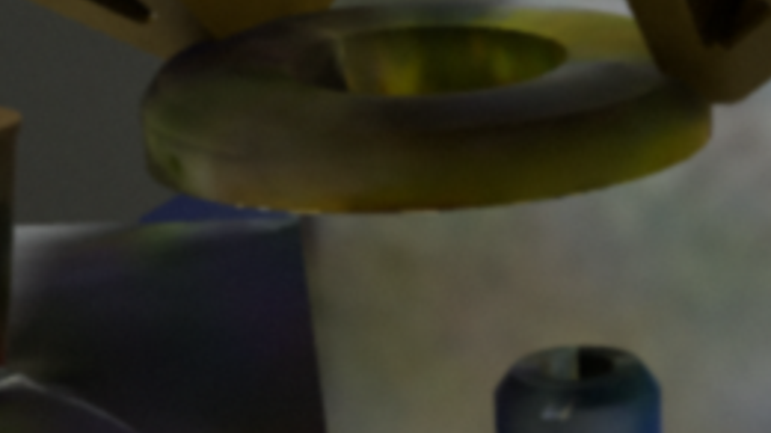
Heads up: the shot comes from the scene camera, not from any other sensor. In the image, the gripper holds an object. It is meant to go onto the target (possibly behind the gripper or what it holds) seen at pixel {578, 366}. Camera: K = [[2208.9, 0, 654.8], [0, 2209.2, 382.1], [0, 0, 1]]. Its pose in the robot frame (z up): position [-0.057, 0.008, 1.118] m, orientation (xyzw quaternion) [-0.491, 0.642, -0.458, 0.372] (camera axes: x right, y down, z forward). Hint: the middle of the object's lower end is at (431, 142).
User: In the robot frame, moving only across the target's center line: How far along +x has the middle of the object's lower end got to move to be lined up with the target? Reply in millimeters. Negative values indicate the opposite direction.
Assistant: -4

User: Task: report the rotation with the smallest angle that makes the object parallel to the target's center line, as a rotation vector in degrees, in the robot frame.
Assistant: [1, 2, 0]

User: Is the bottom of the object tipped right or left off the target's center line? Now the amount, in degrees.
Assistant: Right, 1 degree

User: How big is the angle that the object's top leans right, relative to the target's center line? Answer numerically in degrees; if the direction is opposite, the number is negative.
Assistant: -1

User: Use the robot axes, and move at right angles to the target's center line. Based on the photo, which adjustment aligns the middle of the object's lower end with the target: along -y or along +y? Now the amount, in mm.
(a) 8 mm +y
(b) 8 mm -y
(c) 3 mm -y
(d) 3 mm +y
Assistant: b

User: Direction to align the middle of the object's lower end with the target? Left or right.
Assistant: Right

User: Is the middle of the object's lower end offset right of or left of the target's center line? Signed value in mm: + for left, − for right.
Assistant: 9

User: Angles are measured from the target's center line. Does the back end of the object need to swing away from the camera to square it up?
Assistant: Yes

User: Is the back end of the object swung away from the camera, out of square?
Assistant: No

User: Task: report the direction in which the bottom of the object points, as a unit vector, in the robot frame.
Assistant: [0.03, -0.01, -1.00]

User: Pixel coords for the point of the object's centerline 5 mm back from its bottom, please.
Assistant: (426, 66)

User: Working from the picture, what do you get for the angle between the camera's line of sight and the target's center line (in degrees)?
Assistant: 73 degrees

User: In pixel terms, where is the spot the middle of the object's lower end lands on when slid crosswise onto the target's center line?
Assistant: (569, 143)

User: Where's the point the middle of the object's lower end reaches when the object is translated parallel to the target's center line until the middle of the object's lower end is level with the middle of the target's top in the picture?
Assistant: (444, 363)
